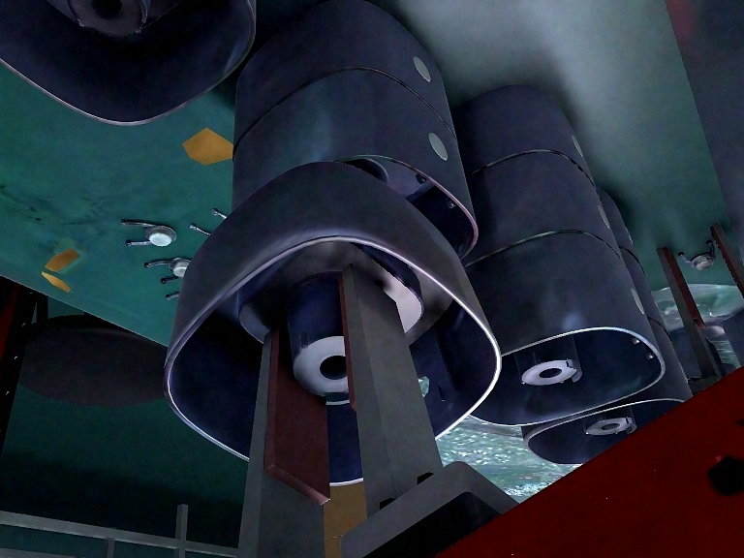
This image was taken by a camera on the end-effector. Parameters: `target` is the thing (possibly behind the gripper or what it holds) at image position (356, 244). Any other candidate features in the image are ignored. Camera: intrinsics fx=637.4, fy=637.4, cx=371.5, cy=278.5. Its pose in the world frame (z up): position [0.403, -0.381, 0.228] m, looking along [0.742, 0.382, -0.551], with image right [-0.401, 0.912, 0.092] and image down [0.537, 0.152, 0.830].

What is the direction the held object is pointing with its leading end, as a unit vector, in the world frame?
[0.34, 0.10, -0.93]

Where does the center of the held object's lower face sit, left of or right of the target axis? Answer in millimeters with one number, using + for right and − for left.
-11.7

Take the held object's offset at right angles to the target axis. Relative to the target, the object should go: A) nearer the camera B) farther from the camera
B

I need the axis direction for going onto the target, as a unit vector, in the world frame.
[0.00, 0.00, -1.00]

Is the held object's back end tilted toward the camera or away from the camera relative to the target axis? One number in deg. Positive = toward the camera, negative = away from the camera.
+21

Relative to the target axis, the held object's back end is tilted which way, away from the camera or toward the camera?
toward

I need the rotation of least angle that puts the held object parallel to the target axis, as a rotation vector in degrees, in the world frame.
[-6, 20, 0]

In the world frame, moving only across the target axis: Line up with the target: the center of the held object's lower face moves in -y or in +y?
+y
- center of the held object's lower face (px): [326, 288]
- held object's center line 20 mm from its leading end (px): [331, 327]
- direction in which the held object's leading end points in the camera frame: [-0.13, -0.58, 0.81]
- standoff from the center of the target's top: 28.3 mm
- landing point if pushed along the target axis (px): [322, 220]
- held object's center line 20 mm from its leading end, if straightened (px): [329, 342]
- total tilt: 21°
